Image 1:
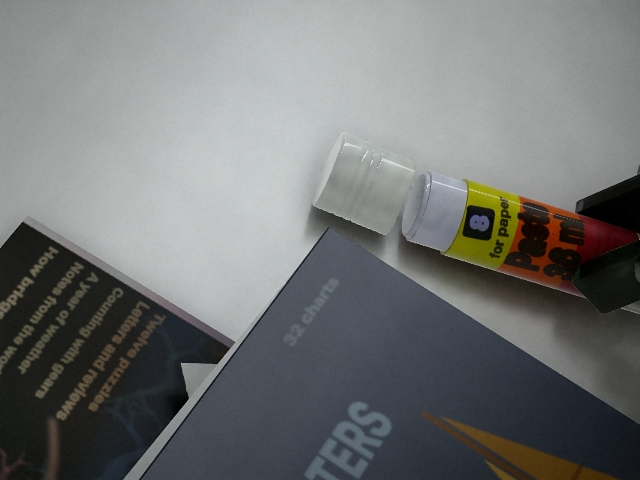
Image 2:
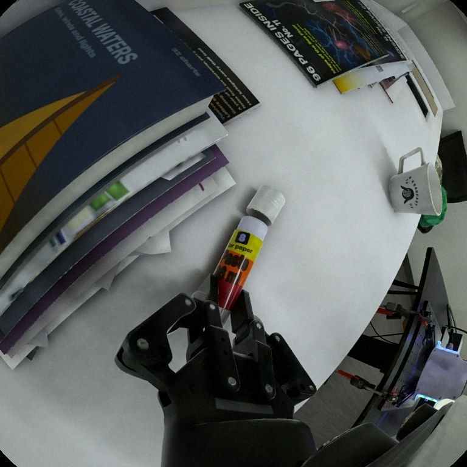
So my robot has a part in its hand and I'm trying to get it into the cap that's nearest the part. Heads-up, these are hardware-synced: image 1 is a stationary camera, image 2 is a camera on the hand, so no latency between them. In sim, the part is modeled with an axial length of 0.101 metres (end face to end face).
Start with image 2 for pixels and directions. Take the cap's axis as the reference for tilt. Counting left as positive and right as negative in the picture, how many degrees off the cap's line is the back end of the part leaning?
-7°
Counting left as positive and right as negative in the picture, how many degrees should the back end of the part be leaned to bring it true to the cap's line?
7°
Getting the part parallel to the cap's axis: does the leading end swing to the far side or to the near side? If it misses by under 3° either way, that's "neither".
neither
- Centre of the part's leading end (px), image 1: (413, 204)
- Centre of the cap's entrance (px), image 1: (399, 198)
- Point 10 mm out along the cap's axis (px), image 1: (424, 209)
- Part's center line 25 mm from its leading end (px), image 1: (476, 223)
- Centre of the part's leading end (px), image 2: (255, 222)
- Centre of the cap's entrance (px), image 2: (258, 217)
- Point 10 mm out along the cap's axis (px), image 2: (253, 225)
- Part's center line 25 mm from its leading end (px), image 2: (244, 245)
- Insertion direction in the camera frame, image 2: [0.53, -0.81, 0.24]
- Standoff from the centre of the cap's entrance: 5.3 mm
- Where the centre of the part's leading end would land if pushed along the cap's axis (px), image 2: (258, 217)
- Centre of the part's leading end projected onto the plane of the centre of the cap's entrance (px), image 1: (399, 198)
